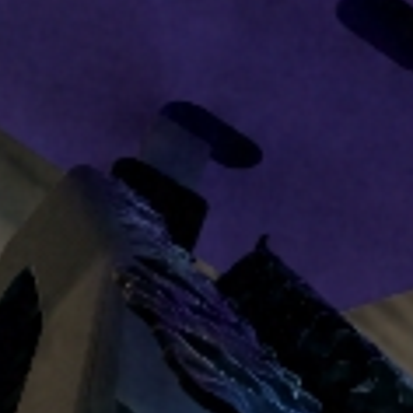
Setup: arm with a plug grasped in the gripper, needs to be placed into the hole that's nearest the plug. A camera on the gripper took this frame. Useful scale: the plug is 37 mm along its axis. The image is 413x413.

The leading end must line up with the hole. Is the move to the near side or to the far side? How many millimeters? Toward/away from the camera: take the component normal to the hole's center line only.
0.3 mm to the near side

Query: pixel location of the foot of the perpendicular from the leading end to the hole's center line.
(208,139)

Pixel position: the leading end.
(182,131)

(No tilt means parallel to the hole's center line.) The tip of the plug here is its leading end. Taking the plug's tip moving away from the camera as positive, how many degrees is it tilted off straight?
-10°

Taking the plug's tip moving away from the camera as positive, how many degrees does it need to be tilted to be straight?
10°

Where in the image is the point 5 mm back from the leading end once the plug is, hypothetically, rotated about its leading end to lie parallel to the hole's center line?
(169,167)

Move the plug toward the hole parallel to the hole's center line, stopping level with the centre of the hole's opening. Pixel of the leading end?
(183,127)

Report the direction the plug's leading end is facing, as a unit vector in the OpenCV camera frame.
[0.40, -0.79, 0.46]

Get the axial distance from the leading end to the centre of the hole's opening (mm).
0.6

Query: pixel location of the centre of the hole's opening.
(210,135)
